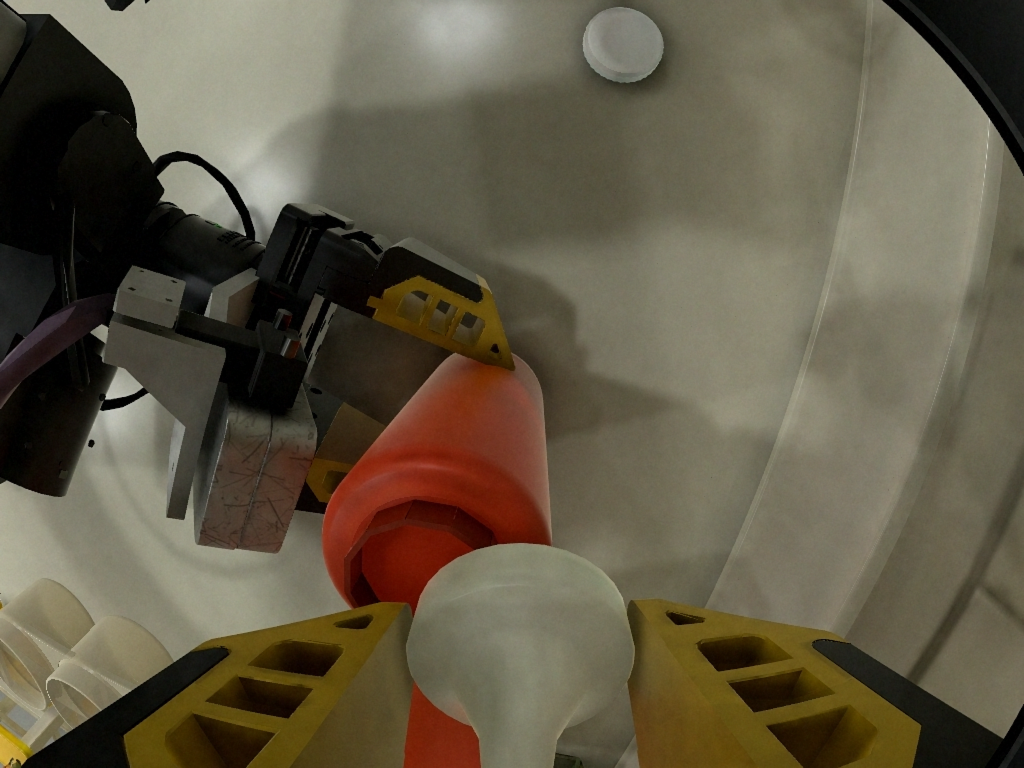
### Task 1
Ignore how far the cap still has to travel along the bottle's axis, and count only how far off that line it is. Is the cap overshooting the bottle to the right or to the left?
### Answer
right
